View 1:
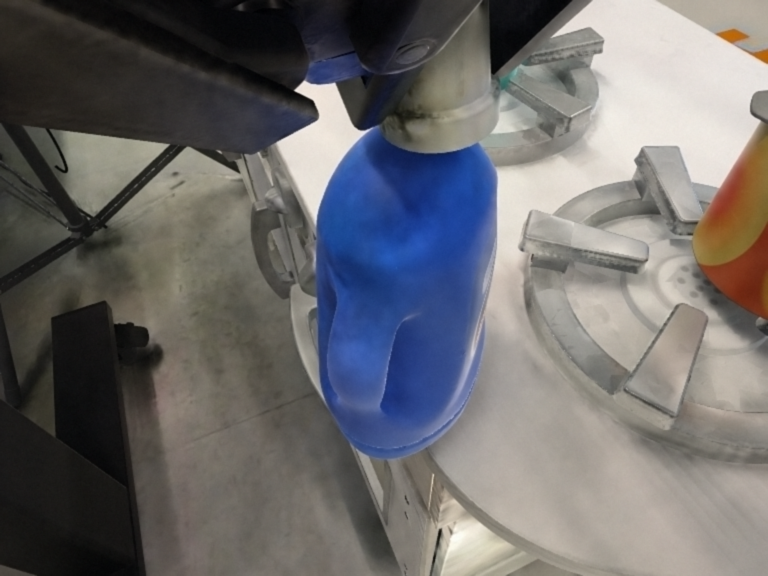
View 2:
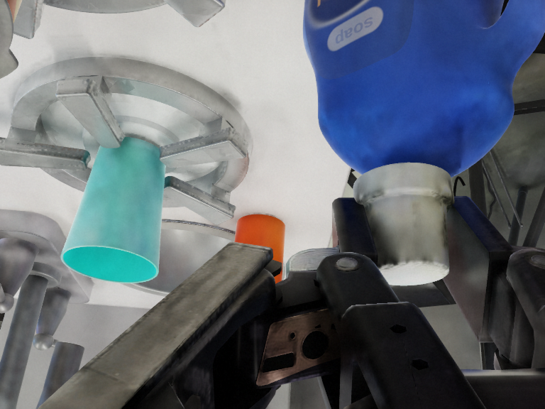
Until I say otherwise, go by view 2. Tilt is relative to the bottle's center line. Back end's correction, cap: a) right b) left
b
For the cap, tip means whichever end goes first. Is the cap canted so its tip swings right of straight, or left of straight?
Left
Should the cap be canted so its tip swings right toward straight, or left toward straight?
Right
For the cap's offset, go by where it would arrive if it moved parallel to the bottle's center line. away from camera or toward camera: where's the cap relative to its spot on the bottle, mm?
toward camera, 3.4 mm
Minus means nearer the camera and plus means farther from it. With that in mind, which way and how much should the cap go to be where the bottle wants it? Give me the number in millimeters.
+3.4 mm
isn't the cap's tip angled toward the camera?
yes
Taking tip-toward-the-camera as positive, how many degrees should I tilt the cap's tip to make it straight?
-5.1 degrees
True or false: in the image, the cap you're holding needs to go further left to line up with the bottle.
False
